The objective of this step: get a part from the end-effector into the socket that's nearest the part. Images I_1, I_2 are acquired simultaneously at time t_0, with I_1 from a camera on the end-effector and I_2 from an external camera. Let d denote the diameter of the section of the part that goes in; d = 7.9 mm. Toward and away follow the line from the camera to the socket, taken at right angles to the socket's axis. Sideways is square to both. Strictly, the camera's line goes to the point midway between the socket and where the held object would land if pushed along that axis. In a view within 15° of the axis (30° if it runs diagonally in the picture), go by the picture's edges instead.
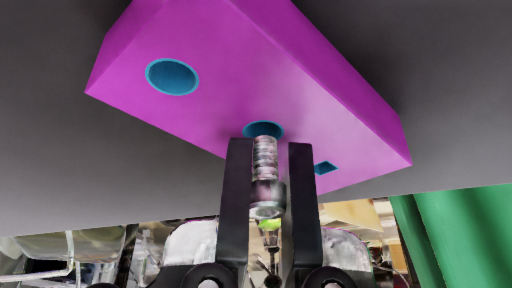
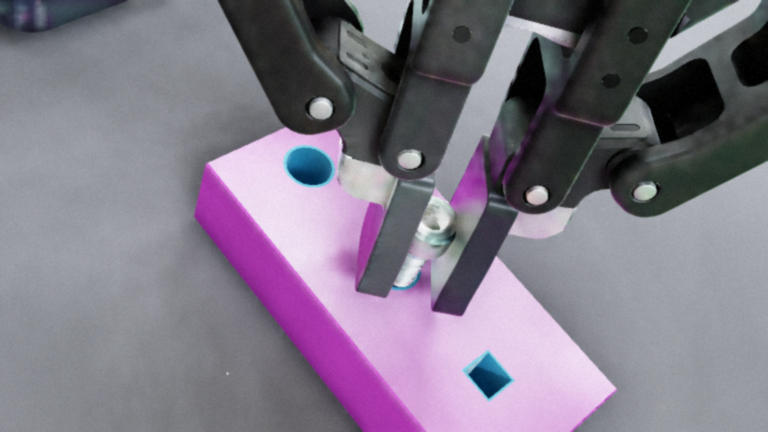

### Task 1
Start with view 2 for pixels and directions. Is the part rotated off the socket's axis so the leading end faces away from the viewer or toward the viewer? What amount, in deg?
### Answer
toward, 1 degree
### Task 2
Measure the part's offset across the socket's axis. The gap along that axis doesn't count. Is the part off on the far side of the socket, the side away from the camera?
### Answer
No
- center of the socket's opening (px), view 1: [263, 132]
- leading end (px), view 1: [264, 142]
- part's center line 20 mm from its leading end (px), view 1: [266, 201]
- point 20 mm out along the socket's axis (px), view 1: [264, 191]
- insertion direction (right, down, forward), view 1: [0.00, -0.85, 0.53]
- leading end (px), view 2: [398, 272]
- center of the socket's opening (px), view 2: [394, 266]
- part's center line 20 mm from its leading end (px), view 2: [428, 225]
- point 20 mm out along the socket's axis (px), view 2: [422, 220]
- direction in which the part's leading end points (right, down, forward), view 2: [-0.31, 0.55, 0.78]
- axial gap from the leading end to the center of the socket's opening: 1.9 mm
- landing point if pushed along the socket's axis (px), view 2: [396, 276]
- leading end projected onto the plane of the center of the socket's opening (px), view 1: [264, 137]
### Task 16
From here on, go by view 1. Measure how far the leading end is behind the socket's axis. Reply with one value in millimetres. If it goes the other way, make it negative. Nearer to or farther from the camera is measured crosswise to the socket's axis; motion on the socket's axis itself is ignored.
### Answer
2.7
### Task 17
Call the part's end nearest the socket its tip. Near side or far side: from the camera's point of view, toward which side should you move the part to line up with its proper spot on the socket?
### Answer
Near side
